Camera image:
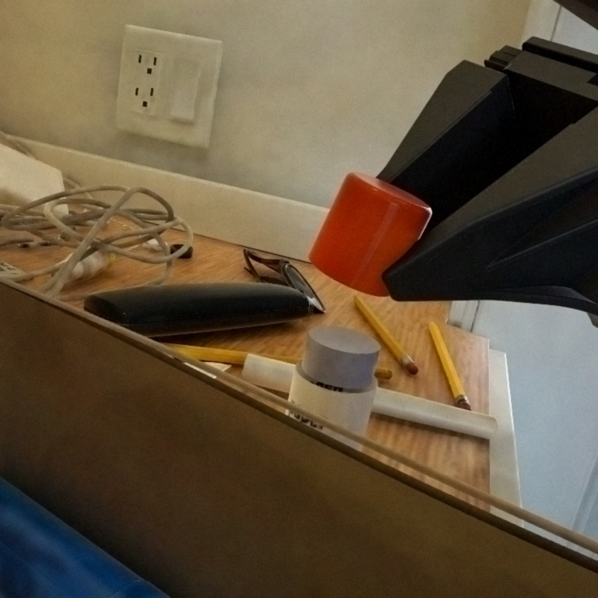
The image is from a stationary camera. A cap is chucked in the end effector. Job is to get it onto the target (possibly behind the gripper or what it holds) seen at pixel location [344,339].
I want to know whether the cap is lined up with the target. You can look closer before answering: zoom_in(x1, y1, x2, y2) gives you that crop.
zoom_in(230, 150, 490, 410)
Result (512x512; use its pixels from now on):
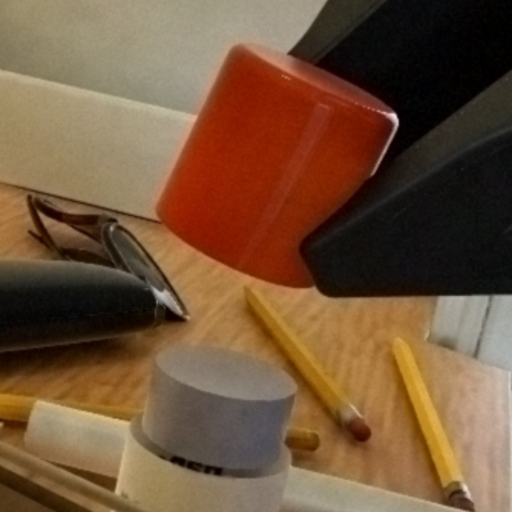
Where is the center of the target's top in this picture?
[225, 371]
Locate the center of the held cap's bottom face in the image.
[236, 244]
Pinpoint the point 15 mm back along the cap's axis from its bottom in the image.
[279, 154]
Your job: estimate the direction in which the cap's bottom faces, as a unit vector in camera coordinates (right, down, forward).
[-0.39, 0.86, 0.31]
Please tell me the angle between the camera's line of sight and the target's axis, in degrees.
71
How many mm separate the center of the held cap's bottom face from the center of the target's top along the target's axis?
18.7 mm
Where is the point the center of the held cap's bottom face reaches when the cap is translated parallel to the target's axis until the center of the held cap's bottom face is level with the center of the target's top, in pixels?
[211, 360]
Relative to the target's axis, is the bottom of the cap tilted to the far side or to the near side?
Far side
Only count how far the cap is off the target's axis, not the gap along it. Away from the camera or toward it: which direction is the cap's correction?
Toward the camera.
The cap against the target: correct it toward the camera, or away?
toward the camera
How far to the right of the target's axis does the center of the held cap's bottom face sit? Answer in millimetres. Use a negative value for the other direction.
-2.6
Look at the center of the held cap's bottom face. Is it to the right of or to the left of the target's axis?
Left
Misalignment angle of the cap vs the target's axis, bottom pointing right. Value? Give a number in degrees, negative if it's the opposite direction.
-13
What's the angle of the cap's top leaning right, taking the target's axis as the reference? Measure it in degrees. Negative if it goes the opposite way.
13
